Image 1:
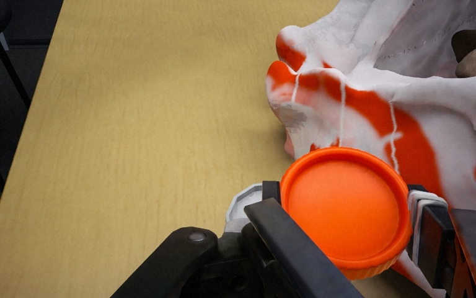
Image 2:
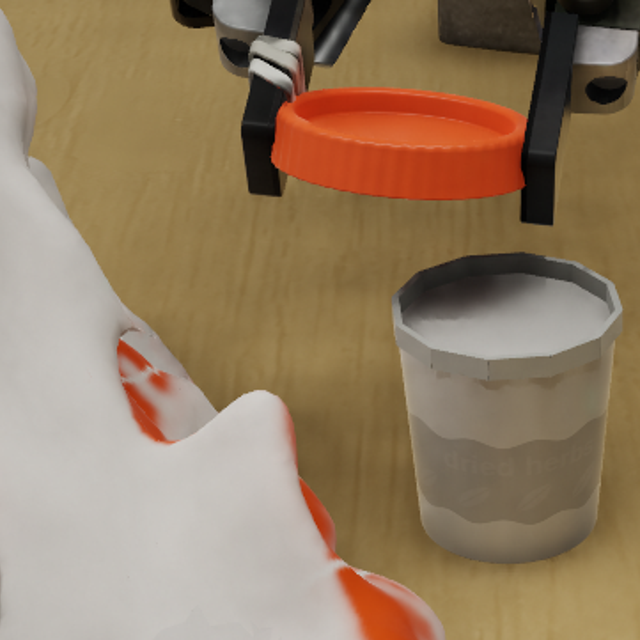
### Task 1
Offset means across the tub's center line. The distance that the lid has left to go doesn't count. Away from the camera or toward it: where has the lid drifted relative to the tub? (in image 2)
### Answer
Away from it
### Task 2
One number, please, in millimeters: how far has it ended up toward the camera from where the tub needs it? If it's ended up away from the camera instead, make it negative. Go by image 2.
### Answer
-14.8 mm
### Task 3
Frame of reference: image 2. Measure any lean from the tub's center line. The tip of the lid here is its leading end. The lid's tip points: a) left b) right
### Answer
a
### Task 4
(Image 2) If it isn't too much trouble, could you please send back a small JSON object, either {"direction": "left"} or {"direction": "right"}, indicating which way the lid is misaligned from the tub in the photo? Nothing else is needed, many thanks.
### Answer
{"direction": "left"}
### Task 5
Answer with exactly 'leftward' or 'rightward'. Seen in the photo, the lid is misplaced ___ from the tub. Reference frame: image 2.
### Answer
leftward
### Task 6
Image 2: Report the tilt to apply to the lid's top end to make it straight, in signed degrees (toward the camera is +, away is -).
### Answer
+10°
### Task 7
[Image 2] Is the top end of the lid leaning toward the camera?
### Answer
No
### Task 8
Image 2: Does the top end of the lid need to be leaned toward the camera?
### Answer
Yes
